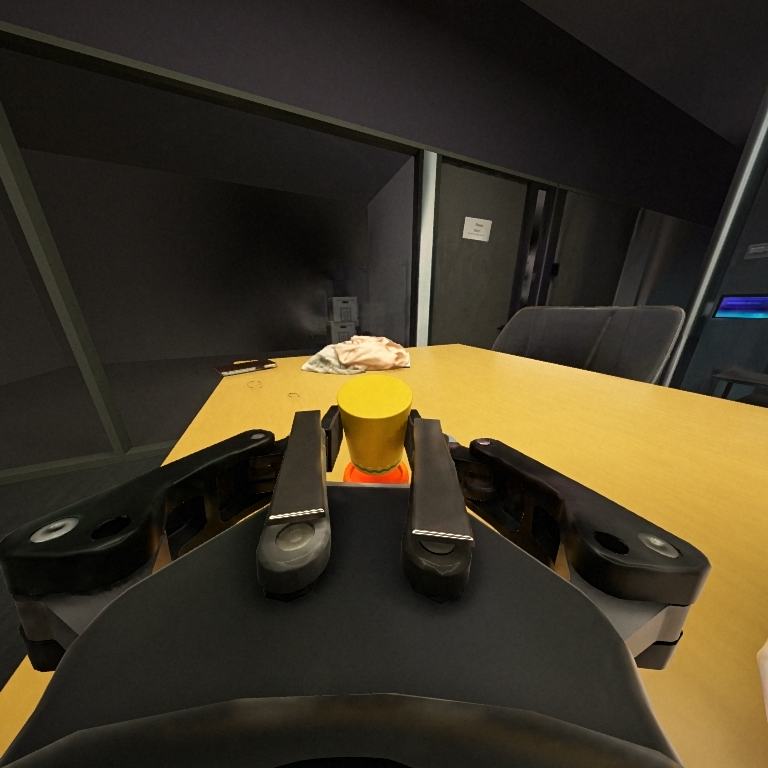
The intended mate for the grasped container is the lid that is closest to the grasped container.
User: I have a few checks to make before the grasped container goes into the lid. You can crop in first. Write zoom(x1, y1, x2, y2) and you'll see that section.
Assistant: zoom(250, 330, 480, 560)
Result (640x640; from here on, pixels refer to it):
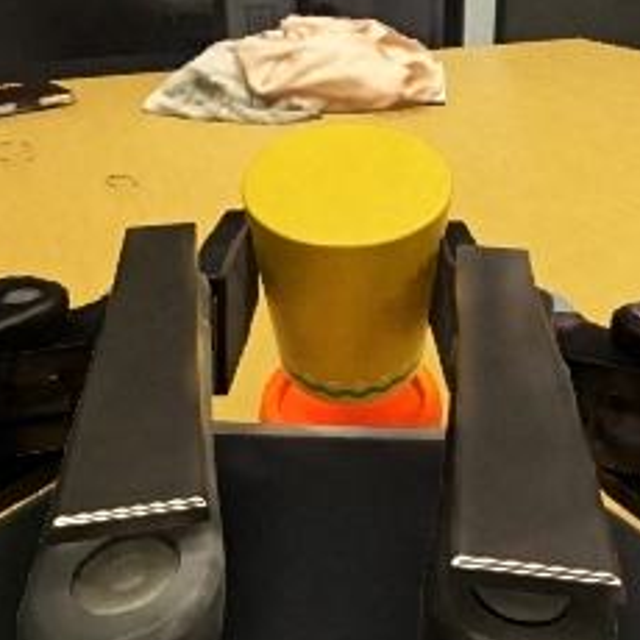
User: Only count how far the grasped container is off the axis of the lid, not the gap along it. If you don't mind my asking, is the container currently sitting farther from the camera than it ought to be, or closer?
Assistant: closer
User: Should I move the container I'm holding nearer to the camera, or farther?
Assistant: I should move it farther.
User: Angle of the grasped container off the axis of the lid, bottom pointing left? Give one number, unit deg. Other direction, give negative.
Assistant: 0
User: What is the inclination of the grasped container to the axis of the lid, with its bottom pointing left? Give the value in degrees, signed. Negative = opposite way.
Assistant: 0
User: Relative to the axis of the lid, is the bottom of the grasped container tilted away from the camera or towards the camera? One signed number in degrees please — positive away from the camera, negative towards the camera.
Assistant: 14
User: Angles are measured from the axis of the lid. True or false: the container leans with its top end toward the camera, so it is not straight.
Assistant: True
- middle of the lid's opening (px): x=351, y=393
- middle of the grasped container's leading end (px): x=351, y=345
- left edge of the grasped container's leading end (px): x=279, y=347
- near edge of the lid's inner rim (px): x=351, y=446
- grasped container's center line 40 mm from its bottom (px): x=348, y=212
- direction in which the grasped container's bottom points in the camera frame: [0.00, 0.84, 0.54]
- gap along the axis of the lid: 24 mm
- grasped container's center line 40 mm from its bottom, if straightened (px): x=349, y=189
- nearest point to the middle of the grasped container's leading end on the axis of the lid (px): x=349, y=315
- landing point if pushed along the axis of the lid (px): x=353, y=427
